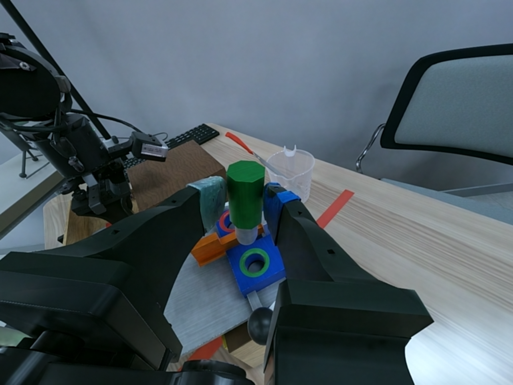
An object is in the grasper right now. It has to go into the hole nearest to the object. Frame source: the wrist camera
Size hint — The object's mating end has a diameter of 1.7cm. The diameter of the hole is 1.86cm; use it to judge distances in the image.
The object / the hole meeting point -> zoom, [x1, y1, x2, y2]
[180, 180, 300, 300]
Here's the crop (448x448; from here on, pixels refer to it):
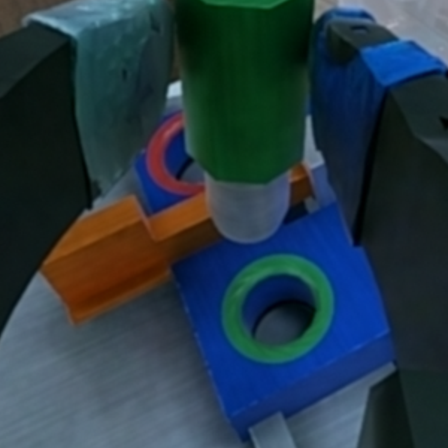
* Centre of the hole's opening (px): [277, 305]
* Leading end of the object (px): [247, 214]
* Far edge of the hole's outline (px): [264, 270]
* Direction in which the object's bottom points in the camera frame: [-0.03, 0.77, 0.64]
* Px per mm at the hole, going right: 4.2
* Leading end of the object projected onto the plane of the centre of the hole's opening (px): [275, 289]
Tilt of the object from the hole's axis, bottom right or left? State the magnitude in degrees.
12 degrees left
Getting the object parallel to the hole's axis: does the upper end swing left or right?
Left
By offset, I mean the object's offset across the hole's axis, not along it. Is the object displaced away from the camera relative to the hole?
Yes
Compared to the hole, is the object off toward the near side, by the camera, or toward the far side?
Toward the far side, 4.0 mm.
